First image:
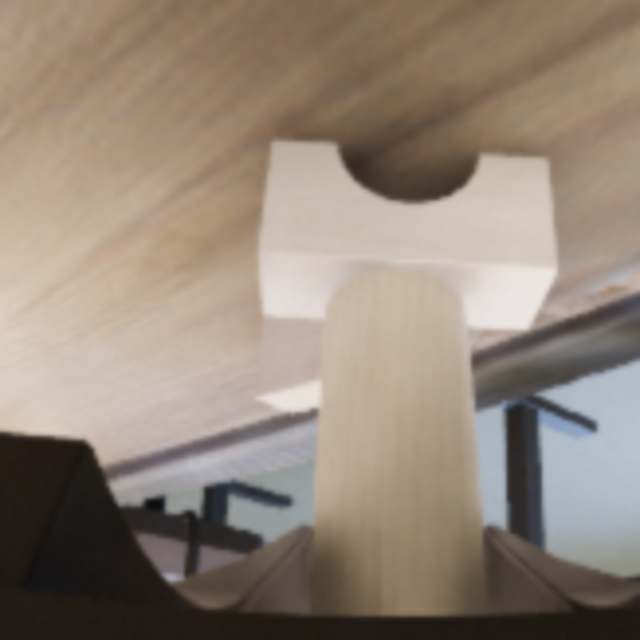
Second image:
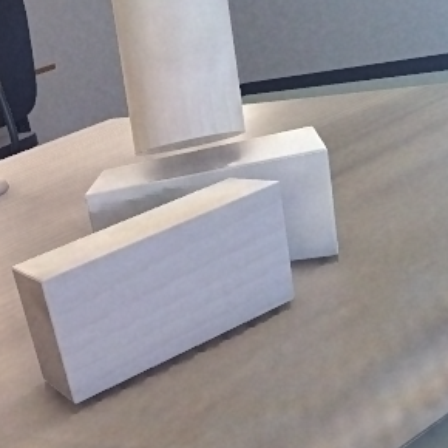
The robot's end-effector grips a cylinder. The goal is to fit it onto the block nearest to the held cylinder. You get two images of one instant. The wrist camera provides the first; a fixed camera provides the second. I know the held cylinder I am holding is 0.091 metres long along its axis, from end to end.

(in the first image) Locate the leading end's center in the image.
[395, 317]
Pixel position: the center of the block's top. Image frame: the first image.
[403, 296]
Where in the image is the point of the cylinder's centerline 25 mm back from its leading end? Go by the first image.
[396, 413]
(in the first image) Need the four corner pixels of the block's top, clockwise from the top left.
[256, 252], [560, 270], [529, 331], [262, 316]
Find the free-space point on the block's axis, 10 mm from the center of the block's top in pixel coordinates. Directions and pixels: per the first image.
[402, 338]
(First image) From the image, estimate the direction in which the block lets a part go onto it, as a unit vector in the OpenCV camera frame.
[0.01, -0.81, 0.59]
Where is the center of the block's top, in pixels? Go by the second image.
[197, 160]
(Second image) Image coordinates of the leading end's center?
[188, 144]
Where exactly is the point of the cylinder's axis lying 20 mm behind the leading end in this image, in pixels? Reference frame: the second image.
[178, 74]
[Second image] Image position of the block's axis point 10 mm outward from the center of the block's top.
[191, 126]
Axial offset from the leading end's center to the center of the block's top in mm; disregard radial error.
5 mm
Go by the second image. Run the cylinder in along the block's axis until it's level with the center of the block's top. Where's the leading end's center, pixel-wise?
[191, 161]
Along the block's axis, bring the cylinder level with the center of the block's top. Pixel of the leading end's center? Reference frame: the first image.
[396, 296]
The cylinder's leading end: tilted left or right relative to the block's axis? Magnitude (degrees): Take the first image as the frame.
1 deg left
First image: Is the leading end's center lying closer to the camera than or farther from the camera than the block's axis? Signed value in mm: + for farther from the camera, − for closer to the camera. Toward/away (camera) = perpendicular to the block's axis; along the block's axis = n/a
0
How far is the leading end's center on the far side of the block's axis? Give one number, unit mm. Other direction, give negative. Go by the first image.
0
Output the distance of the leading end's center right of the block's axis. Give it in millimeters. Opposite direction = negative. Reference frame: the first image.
-2
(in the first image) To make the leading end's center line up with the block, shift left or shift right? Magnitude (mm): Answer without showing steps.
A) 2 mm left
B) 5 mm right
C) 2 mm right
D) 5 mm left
C
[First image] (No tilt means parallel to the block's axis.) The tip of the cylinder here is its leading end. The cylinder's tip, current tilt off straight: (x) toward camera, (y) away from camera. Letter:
y
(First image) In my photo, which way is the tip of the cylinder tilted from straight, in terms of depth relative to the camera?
Away from the camera
